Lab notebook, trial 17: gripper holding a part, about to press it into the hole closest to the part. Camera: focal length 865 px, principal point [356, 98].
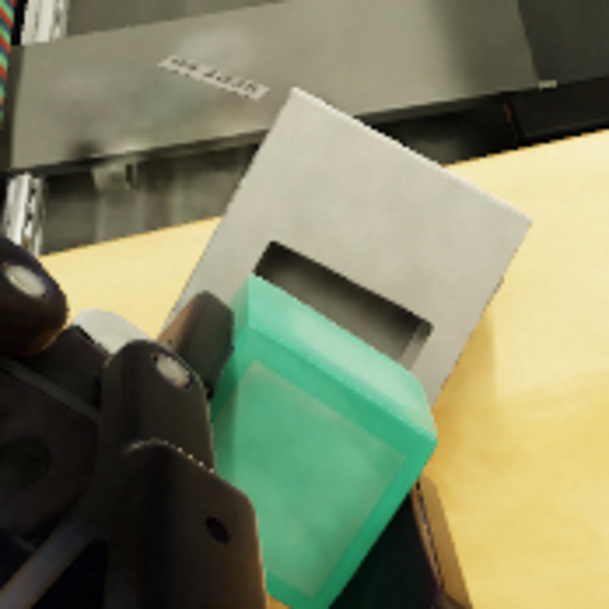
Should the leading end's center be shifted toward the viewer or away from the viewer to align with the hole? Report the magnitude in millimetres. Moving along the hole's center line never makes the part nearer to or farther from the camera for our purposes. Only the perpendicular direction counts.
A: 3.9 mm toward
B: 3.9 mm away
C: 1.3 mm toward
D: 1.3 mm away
D
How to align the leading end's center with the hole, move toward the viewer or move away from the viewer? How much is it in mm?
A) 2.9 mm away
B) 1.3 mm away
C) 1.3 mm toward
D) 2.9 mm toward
B
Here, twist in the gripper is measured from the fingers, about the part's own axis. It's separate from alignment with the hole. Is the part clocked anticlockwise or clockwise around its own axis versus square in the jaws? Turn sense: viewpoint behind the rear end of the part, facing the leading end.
anticlockwise
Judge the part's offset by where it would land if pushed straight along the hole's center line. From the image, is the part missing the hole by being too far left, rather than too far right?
Yes
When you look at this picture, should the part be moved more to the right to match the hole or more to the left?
right
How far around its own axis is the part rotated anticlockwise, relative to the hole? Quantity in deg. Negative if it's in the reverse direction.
-6
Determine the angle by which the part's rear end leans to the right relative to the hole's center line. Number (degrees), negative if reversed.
2
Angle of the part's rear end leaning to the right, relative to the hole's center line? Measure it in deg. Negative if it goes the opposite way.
2
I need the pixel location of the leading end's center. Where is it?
[282, 403]
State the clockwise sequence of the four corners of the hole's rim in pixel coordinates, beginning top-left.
[271, 236], [435, 324], [351, 479], [187, 391]
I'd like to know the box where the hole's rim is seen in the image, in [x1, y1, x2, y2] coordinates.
[187, 236, 435, 479]
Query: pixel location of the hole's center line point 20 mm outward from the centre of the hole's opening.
[308, 390]
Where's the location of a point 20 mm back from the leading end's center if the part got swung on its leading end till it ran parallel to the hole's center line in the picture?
[274, 450]
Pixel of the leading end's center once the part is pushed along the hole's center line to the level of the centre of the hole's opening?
[291, 349]
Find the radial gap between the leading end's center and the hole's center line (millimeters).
4.6 mm
